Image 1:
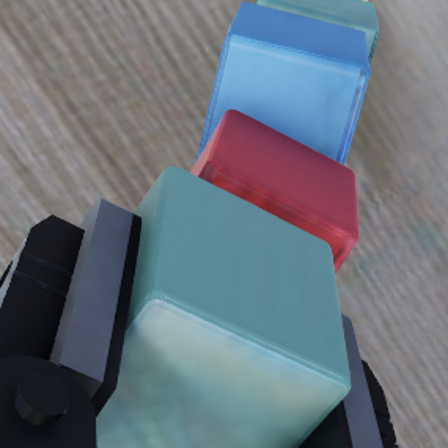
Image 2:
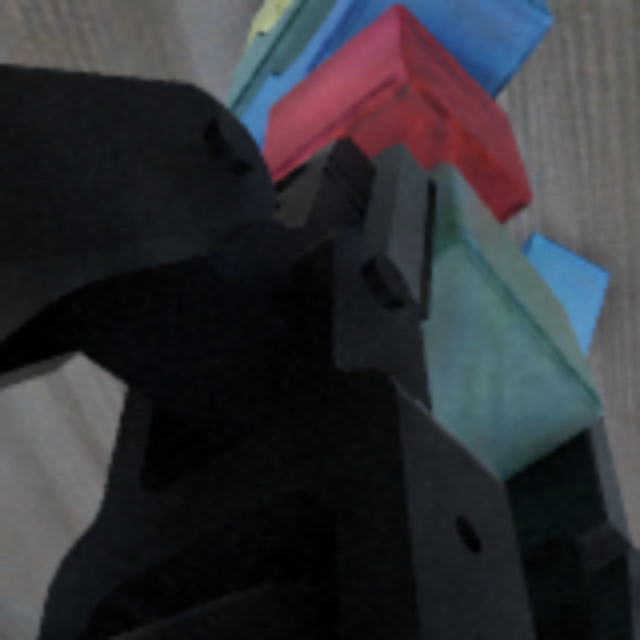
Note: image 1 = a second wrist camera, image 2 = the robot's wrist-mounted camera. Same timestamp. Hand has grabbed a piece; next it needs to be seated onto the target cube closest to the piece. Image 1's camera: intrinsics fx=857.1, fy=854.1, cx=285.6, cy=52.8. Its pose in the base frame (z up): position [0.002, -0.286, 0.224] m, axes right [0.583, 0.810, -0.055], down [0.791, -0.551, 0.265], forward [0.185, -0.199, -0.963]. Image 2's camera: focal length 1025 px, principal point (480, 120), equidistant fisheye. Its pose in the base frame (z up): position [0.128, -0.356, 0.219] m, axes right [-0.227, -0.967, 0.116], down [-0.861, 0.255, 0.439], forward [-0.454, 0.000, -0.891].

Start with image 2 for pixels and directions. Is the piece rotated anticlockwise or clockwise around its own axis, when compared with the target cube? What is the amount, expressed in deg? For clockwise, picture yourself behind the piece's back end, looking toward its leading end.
clockwise, 5°

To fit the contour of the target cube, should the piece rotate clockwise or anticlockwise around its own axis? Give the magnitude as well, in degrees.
anticlockwise, 5°

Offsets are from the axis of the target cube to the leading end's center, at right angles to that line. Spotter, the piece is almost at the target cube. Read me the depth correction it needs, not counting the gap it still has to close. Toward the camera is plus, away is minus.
+8.3 mm

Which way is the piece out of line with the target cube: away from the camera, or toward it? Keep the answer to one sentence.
It is out of line away from the camera.

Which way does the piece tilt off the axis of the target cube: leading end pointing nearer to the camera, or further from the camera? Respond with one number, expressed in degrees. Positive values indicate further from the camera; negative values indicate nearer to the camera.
11
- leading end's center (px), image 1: (202, 269)
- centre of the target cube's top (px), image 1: (245, 267)
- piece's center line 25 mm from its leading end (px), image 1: (191, 395)
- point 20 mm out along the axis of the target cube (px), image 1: (231, 335)
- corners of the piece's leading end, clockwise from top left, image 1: (170, 157), (335, 243), (231, 368), (72, 295)
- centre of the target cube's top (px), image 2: (396, 201)
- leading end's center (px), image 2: (420, 297)
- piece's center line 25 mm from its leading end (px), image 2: (431, 387)
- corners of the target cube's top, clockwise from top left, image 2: (254, 197), (407, 70), (536, 204), (387, 315)
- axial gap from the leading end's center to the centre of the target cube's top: 12.7 mm
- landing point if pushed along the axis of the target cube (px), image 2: (414, 247)
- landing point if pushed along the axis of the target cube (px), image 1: (213, 232)

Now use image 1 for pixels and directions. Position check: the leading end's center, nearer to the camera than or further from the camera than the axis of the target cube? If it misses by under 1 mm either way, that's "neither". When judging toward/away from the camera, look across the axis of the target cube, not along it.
nearer

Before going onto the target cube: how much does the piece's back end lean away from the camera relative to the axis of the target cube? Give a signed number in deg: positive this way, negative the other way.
9

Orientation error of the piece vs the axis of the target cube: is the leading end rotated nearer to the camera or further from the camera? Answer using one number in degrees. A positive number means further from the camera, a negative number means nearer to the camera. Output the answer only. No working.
-9
